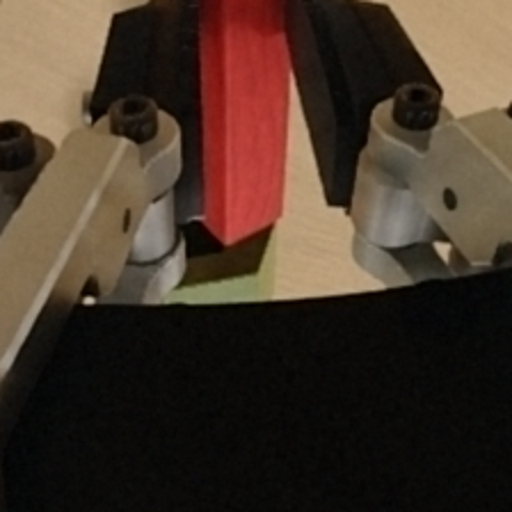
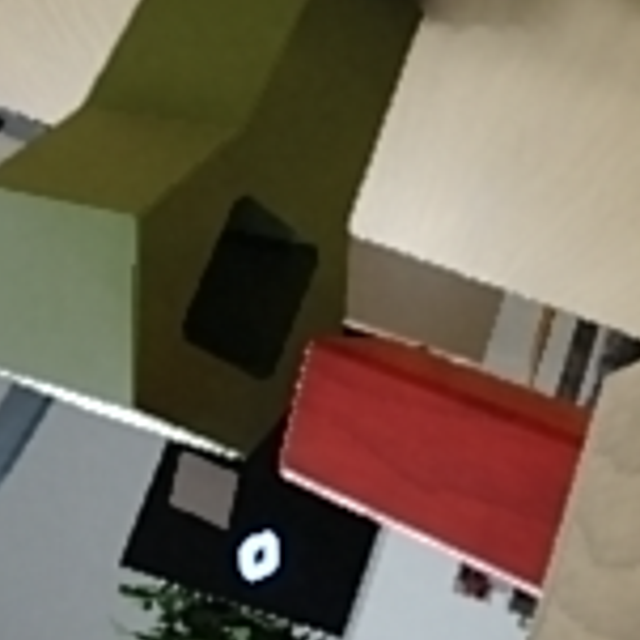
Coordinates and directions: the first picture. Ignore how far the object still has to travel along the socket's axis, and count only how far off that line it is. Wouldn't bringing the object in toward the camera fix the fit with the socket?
No
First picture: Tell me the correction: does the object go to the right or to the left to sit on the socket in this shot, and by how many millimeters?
To the left, 11 millimeters
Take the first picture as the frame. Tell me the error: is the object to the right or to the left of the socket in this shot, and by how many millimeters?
To the right, 11 millimeters
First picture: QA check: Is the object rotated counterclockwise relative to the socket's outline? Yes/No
Yes
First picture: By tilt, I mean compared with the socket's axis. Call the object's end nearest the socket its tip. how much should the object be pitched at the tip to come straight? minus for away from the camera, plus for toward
+6°
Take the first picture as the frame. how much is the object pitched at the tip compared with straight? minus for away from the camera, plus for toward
-6°
